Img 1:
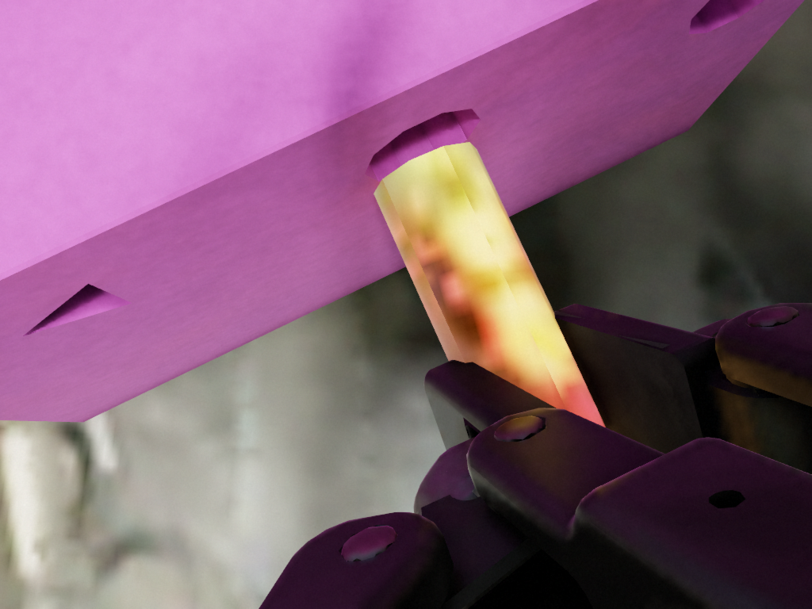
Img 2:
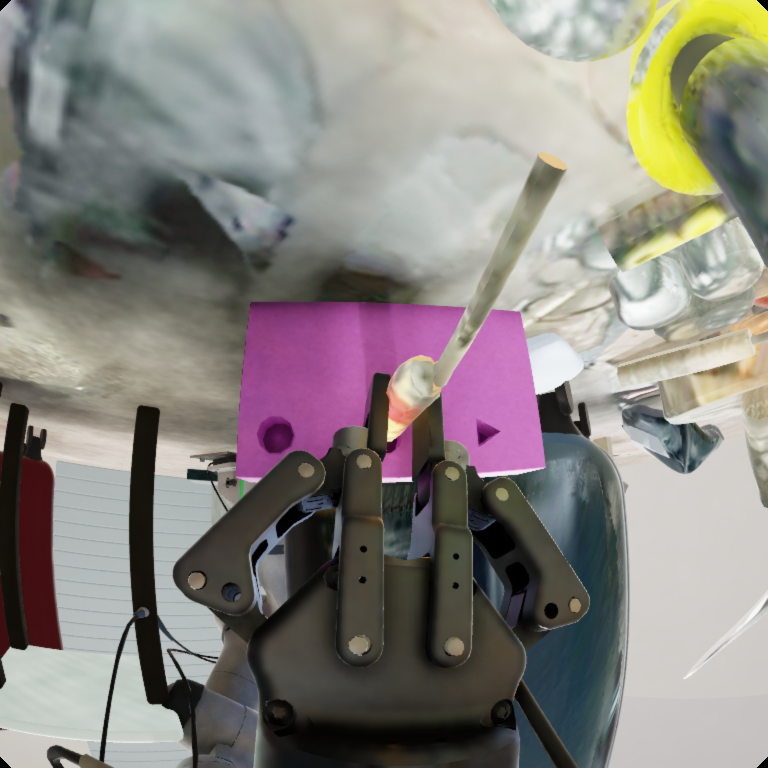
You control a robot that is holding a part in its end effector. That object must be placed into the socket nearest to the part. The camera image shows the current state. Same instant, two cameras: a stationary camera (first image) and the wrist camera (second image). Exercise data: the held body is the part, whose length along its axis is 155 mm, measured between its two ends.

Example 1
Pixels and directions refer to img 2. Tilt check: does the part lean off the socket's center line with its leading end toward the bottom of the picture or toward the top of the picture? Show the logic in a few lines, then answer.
Leading end at (385, 425)
50 mm back along its center line: (406, 391)
If it were straight, that would be at (402, 397)
The difference has a component of 6.1 px toward the top of the picture
At about 2.42 px/mm, that's 6.1 / 2.42 = 2.5 mm
Its back end leans asin(2.5 / 50) = 3° that way, so its leading end points toward the bottom of the picture
Answer: down

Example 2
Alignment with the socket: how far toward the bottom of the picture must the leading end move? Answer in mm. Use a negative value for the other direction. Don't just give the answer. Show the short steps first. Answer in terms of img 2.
Leading end at (385, 425), socket at (384, 434)
Gap along the axis ≈ 2.0 mm
Pushed straight in, it lands at (385, 426)
Its miss has a component of 8.5 px toward the top of the picture
Scale that way ≈ 1.86 px/mm
Offset = 8.5 / 1.86 = 4.6 mm
Answer: 4.6

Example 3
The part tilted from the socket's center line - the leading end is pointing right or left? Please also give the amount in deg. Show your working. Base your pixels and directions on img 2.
Leading end at (385, 425)
50 mm back along its center line: (406, 391)
If it were straight, that would be at (402, 397)
The difference has a component of 4.6 px right
At about 2.5 px/mm, that's 4.6 / 2.5 = 1.8 mm
Its back end leans asin(1.8 / 50) = 2° that way, so its leading end points left
Answer: 2° left

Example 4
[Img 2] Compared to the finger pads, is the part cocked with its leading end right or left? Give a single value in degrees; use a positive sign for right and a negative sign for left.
1

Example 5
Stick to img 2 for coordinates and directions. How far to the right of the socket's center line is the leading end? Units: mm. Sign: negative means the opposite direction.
0.5
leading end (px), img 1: (424, 169)
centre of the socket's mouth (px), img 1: (422, 146)
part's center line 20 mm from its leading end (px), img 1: (476, 283)
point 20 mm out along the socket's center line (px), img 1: (481, 260)
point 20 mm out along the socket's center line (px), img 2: (389, 426)
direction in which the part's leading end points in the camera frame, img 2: [-0.16, 0.37, 0.91]
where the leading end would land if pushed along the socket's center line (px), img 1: (419, 158)
